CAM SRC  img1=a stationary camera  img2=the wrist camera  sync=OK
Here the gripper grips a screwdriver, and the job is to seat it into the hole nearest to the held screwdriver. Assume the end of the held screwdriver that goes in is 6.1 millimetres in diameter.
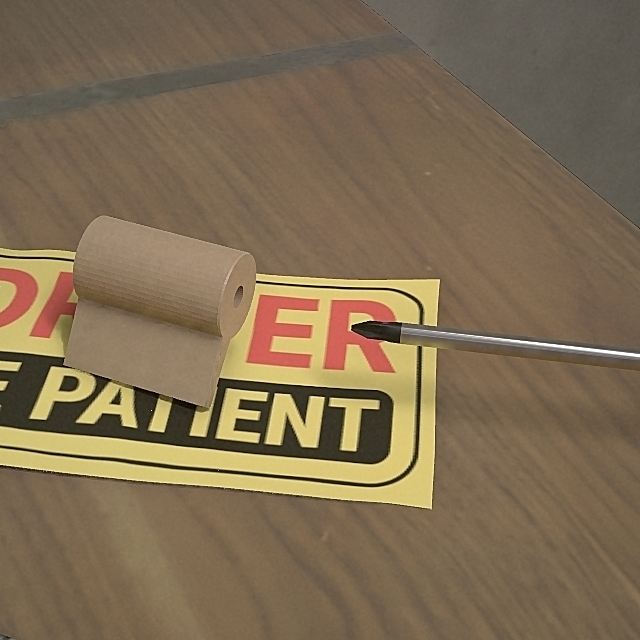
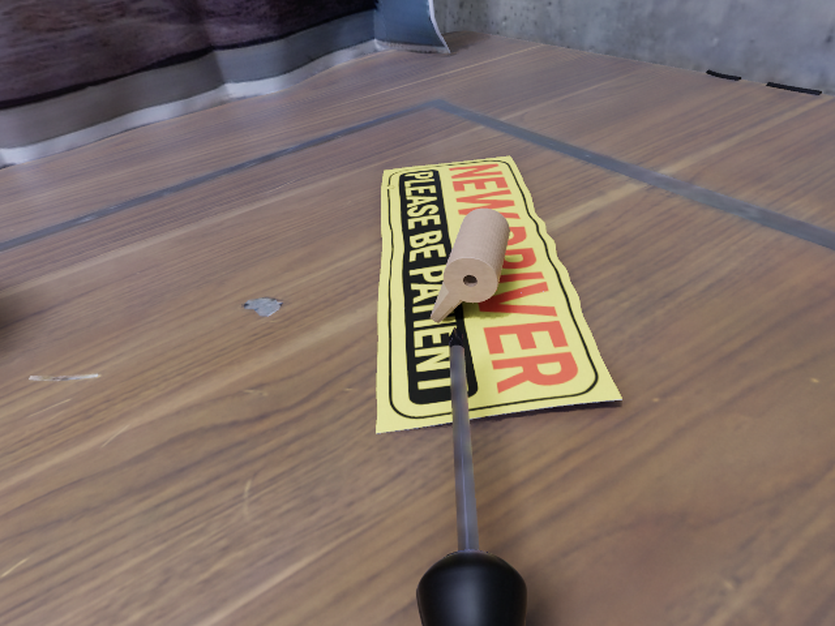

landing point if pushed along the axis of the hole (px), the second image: (469, 280)
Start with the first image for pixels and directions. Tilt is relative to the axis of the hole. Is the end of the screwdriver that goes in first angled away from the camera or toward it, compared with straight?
toward
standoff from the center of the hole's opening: 35 mm
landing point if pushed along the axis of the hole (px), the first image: (238, 296)
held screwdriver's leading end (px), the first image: (351, 327)
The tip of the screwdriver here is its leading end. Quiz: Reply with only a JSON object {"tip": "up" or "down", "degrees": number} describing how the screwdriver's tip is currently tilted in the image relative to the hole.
{"tip": "down", "degrees": 8.6}
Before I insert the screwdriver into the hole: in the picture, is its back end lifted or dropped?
Lifted
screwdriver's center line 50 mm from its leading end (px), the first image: (530, 347)
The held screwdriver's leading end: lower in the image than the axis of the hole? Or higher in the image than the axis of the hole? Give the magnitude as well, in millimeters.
0 mm
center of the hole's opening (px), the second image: (470, 280)
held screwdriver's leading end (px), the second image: (455, 328)
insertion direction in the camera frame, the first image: [-0.93, -0.25, 0.27]
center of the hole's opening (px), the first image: (238, 296)
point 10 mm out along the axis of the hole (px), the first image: (270, 305)
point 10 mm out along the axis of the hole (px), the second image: (466, 293)
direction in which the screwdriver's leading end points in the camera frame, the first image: [-0.99, -0.11, 0.10]
